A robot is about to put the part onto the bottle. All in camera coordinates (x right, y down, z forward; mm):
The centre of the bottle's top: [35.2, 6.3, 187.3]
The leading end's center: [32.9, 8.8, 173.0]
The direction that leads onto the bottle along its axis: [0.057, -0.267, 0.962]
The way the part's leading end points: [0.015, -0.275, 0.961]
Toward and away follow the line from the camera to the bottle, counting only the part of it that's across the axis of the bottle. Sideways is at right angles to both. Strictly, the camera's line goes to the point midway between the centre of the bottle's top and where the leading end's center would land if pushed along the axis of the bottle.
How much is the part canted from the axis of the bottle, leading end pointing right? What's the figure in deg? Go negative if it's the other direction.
-2
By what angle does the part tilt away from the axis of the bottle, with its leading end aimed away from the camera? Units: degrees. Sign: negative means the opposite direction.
-1
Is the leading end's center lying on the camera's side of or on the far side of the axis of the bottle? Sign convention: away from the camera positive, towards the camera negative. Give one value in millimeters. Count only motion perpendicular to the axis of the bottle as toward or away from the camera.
-1.9
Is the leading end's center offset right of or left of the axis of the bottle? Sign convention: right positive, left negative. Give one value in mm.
-0.8
